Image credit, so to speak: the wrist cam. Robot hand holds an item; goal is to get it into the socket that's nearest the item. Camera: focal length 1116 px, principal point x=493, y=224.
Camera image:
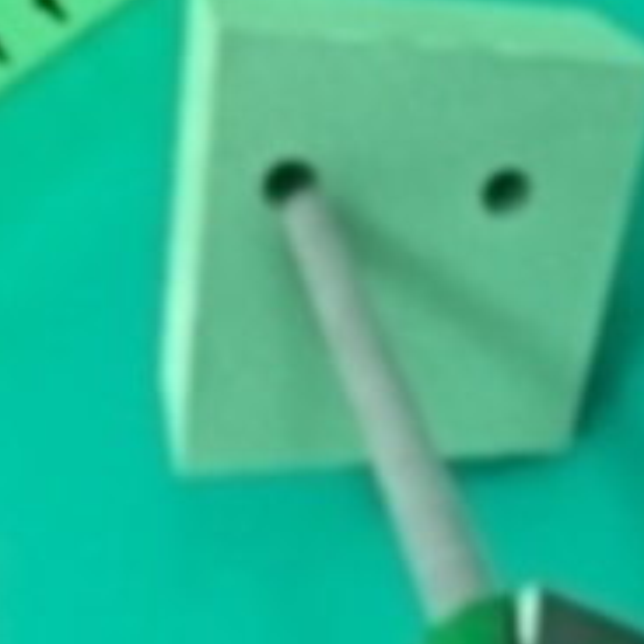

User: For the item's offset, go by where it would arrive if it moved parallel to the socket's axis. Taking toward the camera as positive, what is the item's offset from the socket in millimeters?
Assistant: -1.8 mm
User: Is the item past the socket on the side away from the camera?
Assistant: Yes
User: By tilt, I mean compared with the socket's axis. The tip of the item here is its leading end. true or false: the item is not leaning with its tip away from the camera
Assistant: true
